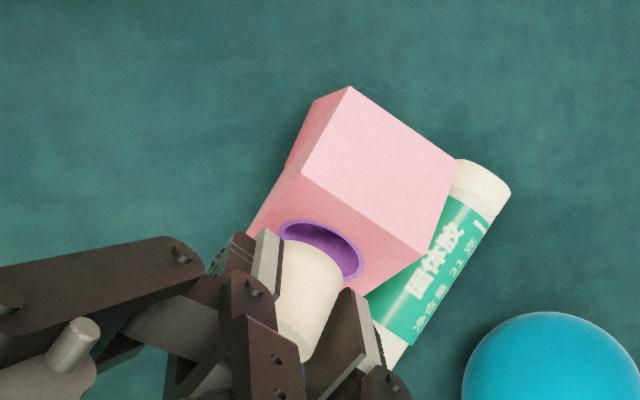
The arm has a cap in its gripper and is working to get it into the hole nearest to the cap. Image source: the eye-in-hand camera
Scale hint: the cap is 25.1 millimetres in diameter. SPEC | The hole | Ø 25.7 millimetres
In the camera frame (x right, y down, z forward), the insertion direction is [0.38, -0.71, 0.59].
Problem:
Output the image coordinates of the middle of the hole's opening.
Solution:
x=319, y=251
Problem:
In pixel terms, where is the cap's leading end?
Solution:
x=304, y=268
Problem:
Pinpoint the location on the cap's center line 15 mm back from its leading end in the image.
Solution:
x=285, y=307
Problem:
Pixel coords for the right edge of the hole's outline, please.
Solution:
x=357, y=270
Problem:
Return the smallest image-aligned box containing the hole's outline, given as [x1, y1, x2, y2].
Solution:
[282, 223, 358, 277]
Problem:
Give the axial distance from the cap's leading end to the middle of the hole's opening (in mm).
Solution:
8
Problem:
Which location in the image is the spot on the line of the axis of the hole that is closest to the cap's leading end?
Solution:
x=310, y=271
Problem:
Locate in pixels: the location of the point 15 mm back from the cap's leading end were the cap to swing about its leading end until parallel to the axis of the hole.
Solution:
x=284, y=308
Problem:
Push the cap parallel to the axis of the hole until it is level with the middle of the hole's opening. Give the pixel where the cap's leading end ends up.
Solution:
x=314, y=248
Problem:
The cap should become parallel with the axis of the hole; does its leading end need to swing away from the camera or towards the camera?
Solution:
towards
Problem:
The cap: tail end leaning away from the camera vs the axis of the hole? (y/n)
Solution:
no
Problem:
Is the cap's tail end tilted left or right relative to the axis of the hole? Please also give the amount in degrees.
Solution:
1 degree right
